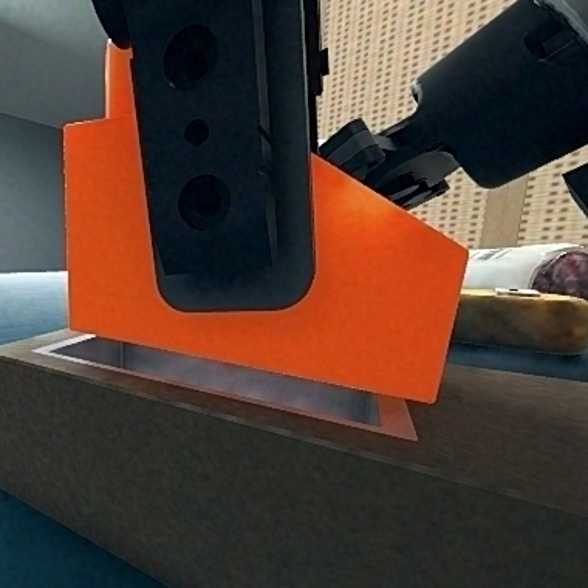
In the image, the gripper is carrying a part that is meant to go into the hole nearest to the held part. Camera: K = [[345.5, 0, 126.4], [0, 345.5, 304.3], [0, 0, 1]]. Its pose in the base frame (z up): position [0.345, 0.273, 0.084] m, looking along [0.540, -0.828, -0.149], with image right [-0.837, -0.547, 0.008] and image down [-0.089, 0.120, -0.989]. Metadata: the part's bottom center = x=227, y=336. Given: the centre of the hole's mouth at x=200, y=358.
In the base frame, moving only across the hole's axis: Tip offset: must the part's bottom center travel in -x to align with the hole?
no
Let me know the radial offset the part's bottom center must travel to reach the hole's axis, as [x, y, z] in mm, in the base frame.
[5.3, 1.0, 0.0]
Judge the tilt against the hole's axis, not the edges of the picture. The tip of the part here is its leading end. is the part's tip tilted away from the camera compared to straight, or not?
yes
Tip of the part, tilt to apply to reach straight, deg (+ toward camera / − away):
4°
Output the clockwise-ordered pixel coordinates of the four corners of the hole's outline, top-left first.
x=46, y=351, x=121, y=328, x=372, y=366, x=382, y=427
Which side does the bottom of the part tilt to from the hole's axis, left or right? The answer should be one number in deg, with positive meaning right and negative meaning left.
-1
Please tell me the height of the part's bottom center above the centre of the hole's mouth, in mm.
5.5 mm
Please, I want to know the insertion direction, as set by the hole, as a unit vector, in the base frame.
[0.00, 0.00, -1.00]
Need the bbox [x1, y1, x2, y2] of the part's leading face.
[67, 304, 436, 406]
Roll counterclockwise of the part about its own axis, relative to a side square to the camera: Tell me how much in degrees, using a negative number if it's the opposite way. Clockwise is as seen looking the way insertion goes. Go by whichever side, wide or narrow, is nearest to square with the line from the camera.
-13
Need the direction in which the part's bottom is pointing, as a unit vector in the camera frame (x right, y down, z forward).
[-0.01, 0.97, 0.23]
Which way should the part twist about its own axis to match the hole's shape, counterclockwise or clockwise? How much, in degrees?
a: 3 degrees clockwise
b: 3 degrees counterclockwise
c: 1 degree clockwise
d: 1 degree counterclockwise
a
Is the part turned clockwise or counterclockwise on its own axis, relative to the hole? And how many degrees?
counterclockwise, 3 degrees
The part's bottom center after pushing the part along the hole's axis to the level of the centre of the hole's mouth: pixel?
x=226, y=361
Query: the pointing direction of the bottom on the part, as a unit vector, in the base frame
[0.05, -0.06, -1.00]
